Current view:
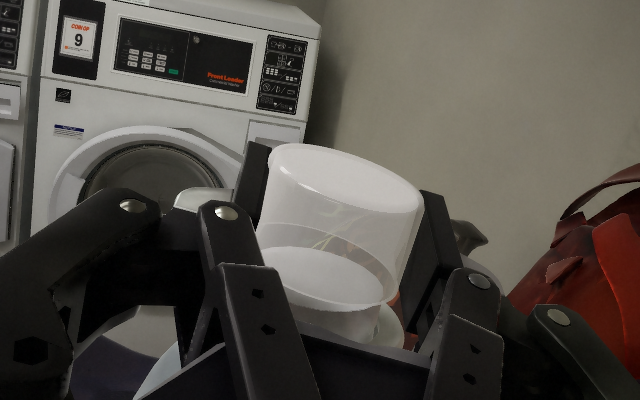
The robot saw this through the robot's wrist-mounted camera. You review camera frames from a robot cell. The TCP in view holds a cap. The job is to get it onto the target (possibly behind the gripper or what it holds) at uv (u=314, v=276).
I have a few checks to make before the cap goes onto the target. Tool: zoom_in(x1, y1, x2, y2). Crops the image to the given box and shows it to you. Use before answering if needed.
zoom_in(210, 120, 460, 370)
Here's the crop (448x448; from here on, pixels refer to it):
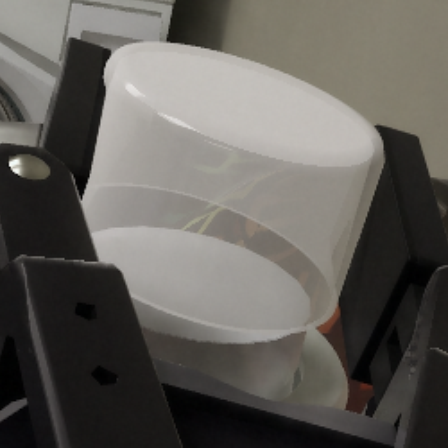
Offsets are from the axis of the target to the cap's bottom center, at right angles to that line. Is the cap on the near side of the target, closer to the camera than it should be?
Yes
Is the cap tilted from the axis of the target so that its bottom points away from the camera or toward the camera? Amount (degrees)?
0°
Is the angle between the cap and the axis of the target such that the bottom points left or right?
left
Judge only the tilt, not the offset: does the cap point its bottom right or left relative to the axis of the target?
left
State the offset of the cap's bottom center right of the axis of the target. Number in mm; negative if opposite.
0.5
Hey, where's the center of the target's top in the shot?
[187, 279]
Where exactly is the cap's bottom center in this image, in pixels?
[196, 253]
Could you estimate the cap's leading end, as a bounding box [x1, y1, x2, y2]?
[51, 185, 337, 334]
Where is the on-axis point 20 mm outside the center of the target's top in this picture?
[213, 162]
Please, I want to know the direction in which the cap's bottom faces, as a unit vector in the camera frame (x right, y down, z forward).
[-0.30, 0.90, 0.32]
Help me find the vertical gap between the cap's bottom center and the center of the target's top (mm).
6.5 mm
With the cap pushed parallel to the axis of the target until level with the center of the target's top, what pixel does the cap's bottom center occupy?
[188, 290]
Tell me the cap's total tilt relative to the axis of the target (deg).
6°
